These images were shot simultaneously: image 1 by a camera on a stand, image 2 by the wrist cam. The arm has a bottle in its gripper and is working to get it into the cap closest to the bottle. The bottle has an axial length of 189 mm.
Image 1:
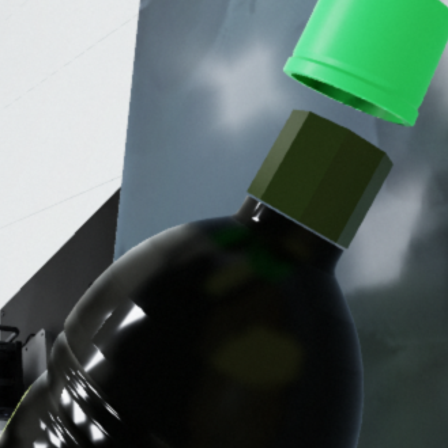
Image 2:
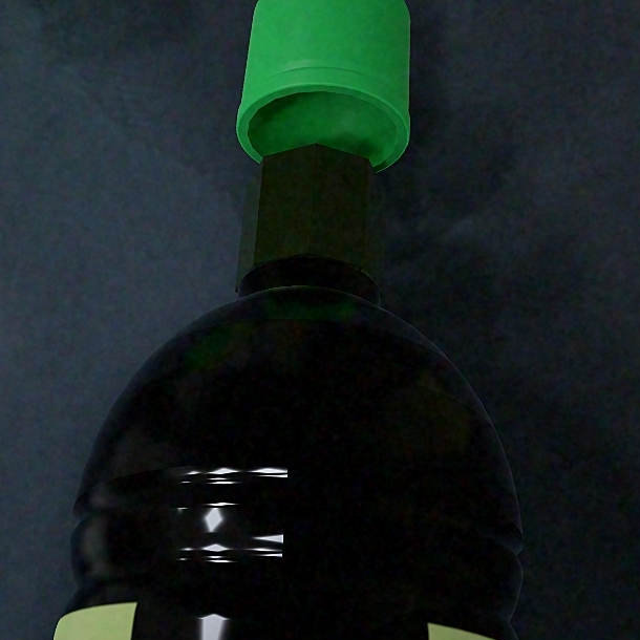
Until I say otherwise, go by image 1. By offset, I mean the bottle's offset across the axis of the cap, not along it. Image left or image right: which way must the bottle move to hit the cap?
Image left
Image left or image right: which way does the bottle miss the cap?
Image right
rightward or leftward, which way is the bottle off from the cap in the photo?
rightward
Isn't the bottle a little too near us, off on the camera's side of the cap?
No
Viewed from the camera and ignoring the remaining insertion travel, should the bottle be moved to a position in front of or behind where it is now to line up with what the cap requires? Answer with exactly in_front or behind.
in_front
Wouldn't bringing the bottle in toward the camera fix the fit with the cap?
Yes
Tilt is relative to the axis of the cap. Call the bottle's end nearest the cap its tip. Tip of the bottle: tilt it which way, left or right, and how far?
4° to the left
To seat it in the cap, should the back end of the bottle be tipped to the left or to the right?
right
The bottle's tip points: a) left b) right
b
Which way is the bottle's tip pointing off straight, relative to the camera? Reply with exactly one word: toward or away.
away
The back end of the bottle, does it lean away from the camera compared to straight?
No
